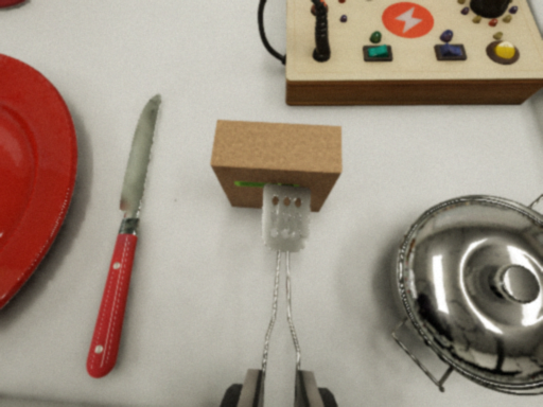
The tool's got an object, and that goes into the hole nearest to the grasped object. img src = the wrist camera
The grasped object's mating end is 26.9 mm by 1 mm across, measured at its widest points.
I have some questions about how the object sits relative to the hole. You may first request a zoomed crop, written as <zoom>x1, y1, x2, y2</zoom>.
<zoom>180, 120, 440, 380</zoom>
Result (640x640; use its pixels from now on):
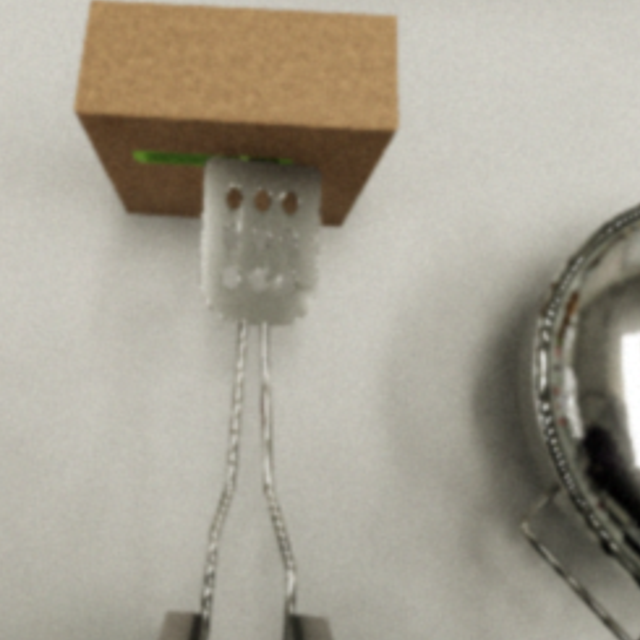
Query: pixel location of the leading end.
(264, 161)
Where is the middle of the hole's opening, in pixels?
(212, 160)
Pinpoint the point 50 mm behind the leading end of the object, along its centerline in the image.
(253, 387)
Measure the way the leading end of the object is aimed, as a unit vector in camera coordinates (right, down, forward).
[0.06, -0.94, 0.32]
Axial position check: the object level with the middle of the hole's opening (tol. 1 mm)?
Yes
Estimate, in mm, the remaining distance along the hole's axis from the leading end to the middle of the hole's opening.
0.4 mm
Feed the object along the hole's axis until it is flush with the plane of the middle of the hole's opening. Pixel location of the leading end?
(264, 159)
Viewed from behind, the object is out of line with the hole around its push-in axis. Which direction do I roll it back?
Counterclockwise
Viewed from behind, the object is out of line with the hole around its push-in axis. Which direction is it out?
Clockwise
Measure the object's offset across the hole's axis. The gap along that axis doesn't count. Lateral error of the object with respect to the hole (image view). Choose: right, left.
Right
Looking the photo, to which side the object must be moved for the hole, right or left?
Left
